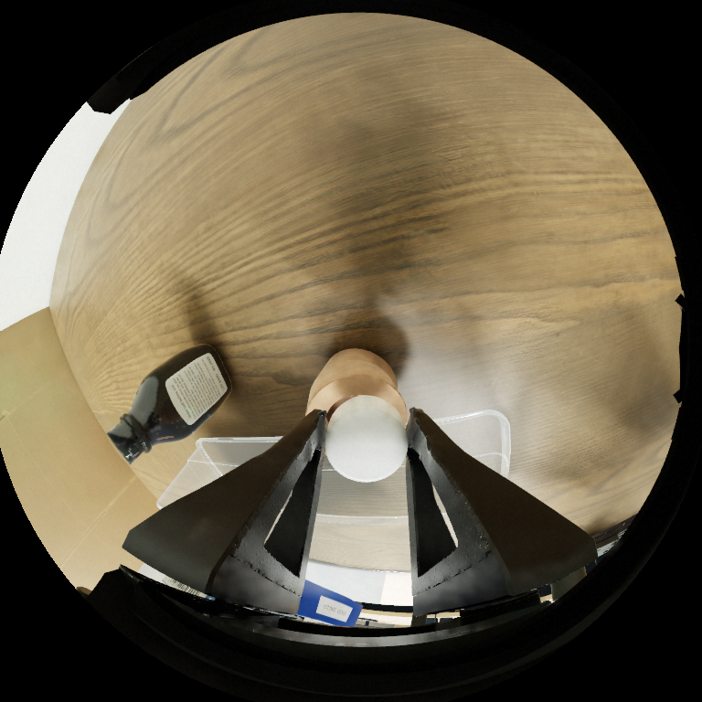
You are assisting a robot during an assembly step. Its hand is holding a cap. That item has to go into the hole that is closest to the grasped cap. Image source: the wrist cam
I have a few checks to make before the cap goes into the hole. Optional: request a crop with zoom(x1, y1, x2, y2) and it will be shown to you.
zoom(260, 310, 440, 490)
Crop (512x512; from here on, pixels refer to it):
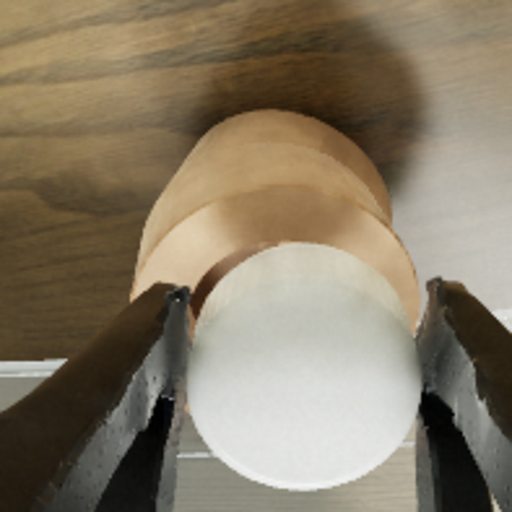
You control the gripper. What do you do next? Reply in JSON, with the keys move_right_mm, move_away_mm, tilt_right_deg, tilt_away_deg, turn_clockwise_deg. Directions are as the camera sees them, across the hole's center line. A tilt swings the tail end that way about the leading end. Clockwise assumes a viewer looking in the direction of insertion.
{"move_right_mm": -3.6, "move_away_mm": 6.4, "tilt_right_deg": 4, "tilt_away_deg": 13, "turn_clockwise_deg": 0}
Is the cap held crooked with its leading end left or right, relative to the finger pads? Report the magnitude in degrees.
Left, 0.6°
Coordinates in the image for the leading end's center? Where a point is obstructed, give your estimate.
(302, 335)
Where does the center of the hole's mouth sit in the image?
(277, 323)
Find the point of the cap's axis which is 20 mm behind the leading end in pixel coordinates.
(304, 391)
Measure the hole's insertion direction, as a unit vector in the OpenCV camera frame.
[-0.07, -0.25, 0.97]
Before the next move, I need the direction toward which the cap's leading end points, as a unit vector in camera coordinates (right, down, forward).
[0.04, -0.05, 1.00]
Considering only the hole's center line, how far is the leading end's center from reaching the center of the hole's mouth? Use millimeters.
15.5 mm
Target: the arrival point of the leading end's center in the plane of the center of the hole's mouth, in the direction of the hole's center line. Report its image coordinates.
(291, 287)
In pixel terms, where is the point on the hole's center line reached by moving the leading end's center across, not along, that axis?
(286, 374)
